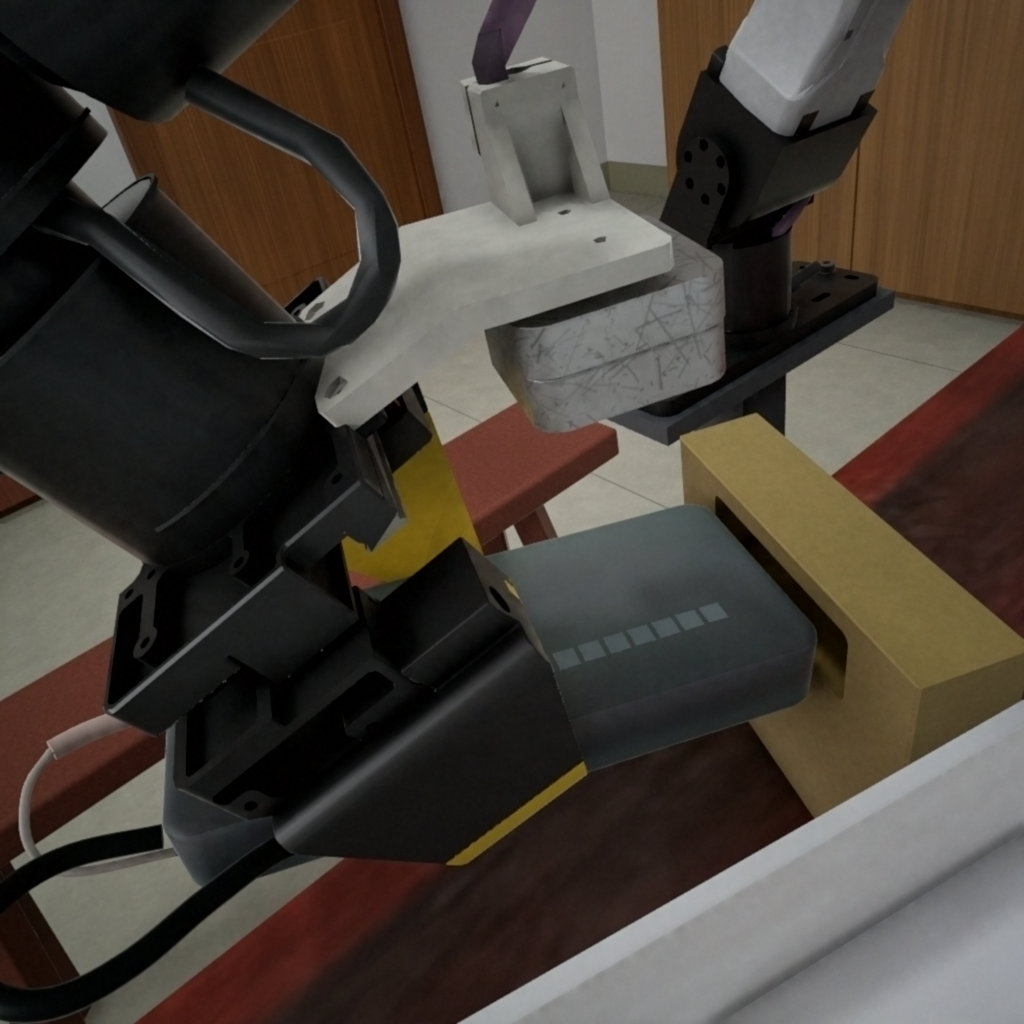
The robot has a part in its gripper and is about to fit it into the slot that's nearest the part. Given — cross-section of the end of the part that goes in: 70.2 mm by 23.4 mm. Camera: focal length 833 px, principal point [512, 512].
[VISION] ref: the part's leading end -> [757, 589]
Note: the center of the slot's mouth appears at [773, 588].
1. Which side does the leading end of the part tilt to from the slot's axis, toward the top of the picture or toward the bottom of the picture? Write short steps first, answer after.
Leading end at [757, 589]
50 mm back along its center line: [598, 635]
If it were straight, that would be at [597, 642]
The difference has a component of 5.9 px toward the top of the picture
At about 3.57 px/mm, that's 5.9 / 3.57 = 1.7 mm
Its back end leans asin(1.7 / 50) = 2° that way, so its leading end points toward the bottom of the picture
=> down
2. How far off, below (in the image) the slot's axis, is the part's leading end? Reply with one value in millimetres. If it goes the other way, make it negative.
-1.1
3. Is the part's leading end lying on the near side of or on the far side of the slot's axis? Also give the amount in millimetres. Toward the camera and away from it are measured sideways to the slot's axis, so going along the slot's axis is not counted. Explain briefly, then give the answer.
Leading end at [757, 589], slot at [773, 588]
Gap along the axis ≈ 2.3 mm
Pushed straight in, it lands at [764, 587]
Its miss has a component of 7.8 px to the far side
Scale that way ≈ 1.32 px/mm
Offset = 7.8 / 1.32 = 5.9 mm
=> 5.9 mm to the far side
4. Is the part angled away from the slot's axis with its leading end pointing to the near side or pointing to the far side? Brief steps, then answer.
If it were straight, the part would be seen about 69° from end-on
It's seen about 65° from end-on
Its back end leans 69 - 65 = 4° to the near side, so its leading end points to the far side
=> far side
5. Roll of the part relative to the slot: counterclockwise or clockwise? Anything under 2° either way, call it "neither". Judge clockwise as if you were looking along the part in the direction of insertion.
neither
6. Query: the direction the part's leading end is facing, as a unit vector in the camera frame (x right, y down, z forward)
[0.95, -0.24, 0.18]
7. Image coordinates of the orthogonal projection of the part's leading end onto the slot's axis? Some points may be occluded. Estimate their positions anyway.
[765, 591]
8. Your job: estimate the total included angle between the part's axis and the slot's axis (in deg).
4
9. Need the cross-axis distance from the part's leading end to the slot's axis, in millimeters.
6.0
